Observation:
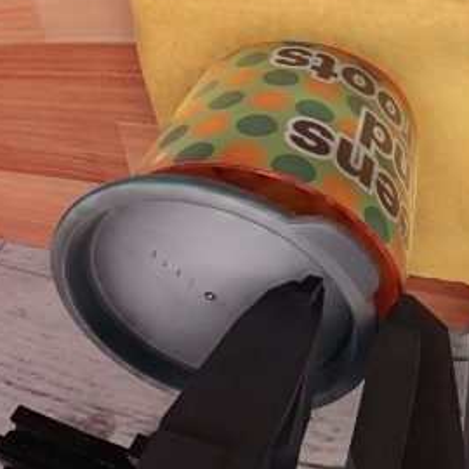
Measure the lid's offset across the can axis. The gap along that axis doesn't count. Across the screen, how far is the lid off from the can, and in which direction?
5.4 mm to the left
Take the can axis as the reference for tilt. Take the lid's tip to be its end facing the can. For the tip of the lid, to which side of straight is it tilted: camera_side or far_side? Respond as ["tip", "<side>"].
["tip", "far_side"]
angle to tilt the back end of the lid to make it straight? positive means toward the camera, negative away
-5°
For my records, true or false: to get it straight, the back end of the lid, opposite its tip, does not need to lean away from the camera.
False
